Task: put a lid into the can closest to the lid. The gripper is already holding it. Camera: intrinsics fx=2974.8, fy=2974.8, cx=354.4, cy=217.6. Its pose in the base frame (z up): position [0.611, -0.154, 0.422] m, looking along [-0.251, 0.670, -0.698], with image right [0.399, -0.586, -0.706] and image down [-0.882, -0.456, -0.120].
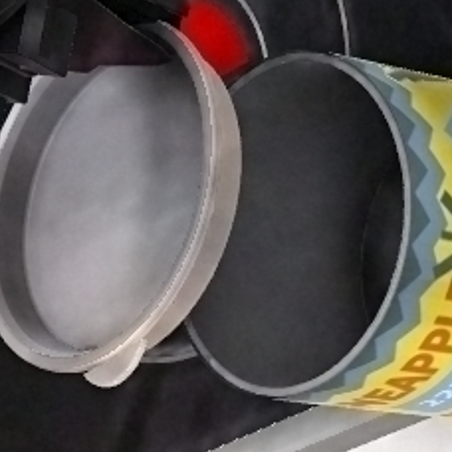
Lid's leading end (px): (132, 203)
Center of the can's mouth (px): (284, 223)
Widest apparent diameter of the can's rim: 329 px
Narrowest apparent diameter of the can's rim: 223 px
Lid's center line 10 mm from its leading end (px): (88, 190)
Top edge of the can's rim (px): (311, 60)
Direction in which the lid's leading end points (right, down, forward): [0.71, 0.23, 0.66]
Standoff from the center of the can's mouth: 21 mm
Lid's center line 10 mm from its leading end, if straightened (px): (89, 196)
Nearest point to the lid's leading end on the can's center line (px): (196, 208)
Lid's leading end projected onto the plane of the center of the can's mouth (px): (220, 217)
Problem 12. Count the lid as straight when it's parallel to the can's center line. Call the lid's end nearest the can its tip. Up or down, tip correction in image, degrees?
Up 6.4°
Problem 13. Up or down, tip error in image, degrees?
Down 6.4°
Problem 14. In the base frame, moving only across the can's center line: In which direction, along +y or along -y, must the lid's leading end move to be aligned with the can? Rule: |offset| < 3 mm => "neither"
-y
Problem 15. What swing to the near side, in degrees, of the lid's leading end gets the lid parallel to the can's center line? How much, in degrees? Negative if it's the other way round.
-2.5
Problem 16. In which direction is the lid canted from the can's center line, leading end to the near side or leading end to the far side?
Near side
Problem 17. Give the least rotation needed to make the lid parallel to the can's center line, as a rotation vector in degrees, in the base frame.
[5, -5, 0]
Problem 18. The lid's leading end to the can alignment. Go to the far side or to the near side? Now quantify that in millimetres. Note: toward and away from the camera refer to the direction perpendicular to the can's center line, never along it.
17 mm to the near side
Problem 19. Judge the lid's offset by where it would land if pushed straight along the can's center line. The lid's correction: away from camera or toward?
Toward the camera.
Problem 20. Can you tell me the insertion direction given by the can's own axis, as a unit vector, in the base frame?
[0.00, 0.00, -1.00]
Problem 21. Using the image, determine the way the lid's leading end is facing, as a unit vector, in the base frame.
[-0.09, -0.08, -0.99]
